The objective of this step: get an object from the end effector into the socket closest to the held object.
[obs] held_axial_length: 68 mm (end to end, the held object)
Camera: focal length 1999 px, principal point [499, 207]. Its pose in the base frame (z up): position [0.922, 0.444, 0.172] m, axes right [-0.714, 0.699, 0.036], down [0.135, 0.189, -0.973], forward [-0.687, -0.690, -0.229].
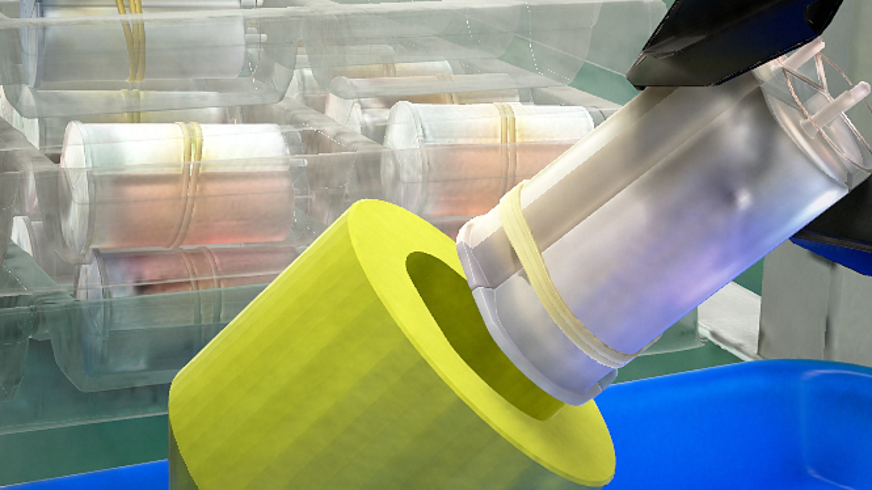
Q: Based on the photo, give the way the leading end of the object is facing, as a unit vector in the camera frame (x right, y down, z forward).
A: [-0.71, 0.57, 0.40]
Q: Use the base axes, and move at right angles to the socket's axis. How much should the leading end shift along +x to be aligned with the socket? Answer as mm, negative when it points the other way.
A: -2
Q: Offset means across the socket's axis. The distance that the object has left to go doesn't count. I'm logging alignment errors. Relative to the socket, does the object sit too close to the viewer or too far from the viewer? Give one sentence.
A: It sits too close to the viewer.
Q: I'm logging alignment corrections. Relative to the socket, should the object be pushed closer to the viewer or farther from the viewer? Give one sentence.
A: It should be pushed farther from the viewer.
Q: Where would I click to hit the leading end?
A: [534, 313]
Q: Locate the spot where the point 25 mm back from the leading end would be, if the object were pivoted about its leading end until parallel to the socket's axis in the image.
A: [640, 215]
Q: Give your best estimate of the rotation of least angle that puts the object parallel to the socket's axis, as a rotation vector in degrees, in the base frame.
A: [7, -4, 7]
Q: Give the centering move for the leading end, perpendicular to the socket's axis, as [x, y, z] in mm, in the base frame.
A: [-1.7, -3.4, 1.4]
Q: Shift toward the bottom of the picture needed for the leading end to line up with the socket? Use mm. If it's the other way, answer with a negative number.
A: -3
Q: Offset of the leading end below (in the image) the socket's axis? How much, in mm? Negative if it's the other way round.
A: 3
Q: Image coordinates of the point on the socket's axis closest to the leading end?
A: [528, 299]
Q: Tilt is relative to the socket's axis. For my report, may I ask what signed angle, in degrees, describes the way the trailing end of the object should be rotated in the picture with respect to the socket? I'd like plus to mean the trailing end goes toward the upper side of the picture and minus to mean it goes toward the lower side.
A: +5°
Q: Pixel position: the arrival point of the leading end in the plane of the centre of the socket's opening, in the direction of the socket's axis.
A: [493, 351]
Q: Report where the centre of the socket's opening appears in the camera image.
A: [487, 336]
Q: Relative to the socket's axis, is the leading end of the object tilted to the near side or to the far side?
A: far side
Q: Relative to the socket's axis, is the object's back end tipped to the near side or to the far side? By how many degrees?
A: 10° to the near side
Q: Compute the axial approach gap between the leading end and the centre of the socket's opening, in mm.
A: 10
